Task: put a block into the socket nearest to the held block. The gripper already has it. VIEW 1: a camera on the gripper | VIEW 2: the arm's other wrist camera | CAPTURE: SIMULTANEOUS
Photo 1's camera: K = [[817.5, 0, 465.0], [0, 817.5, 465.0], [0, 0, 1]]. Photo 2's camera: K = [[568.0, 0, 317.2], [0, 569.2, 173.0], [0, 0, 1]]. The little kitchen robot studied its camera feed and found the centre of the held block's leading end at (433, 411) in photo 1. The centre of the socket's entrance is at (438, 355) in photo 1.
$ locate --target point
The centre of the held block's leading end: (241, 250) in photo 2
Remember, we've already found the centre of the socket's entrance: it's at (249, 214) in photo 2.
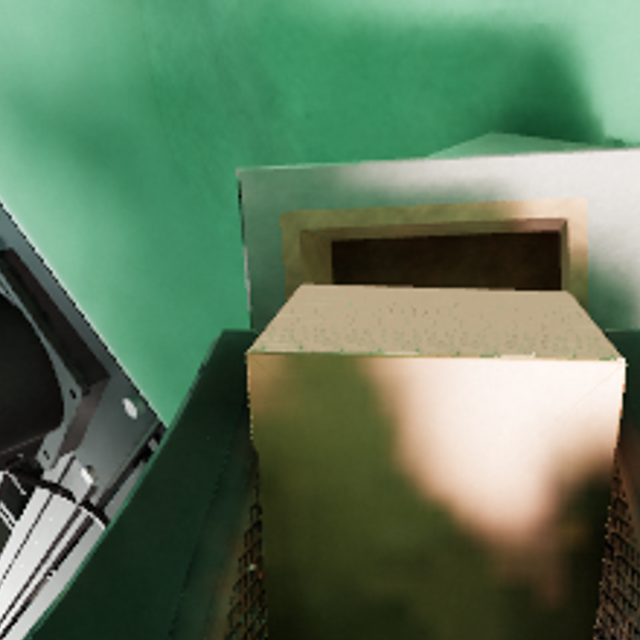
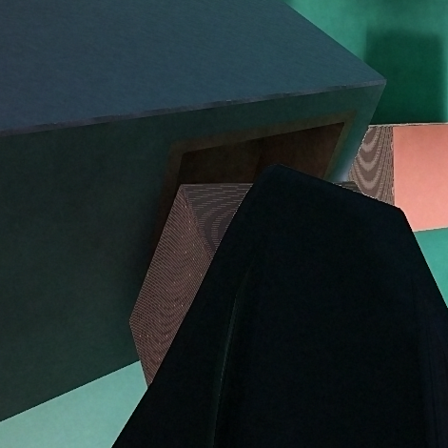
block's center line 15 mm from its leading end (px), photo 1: (434, 458)

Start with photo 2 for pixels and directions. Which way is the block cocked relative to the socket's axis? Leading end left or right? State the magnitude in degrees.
12° right

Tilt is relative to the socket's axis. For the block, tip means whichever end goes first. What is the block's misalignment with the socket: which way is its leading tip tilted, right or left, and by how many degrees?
Right, 12 degrees

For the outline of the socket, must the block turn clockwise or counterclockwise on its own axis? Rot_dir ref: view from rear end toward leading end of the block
counterclockwise

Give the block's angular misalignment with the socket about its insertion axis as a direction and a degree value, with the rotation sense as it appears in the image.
clockwise 4 deg
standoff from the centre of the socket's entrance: 6.9 mm
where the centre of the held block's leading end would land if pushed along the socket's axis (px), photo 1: (438, 404)
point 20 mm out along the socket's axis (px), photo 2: (321, 296)
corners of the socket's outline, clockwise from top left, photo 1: (298, 229), (568, 216), (572, 476), (317, 482)
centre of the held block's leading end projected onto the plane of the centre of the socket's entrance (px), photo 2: (218, 222)
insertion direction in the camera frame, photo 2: [-0.62, -0.60, 0.51]

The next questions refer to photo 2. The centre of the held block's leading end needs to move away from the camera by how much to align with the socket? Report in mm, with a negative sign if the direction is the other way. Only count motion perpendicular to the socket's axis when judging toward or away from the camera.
4.1

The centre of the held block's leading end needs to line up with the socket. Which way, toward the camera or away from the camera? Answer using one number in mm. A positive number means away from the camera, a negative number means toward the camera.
4.1
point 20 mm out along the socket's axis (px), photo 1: (420, 366)
